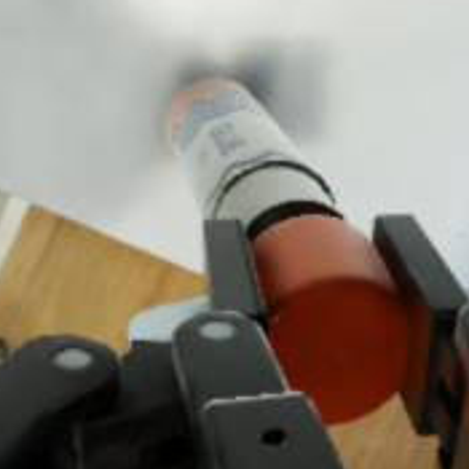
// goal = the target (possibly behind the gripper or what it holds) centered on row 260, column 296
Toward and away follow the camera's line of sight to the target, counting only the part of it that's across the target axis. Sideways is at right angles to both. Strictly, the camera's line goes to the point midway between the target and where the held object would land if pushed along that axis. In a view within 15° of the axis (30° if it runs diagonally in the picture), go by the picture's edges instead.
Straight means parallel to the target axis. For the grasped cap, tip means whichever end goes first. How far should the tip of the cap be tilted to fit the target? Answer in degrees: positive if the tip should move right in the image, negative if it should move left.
-5°

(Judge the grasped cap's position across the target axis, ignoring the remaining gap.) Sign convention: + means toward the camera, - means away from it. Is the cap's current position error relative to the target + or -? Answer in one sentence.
The error is -.

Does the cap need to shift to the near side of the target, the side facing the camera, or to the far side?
near

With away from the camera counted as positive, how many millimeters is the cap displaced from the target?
1 mm
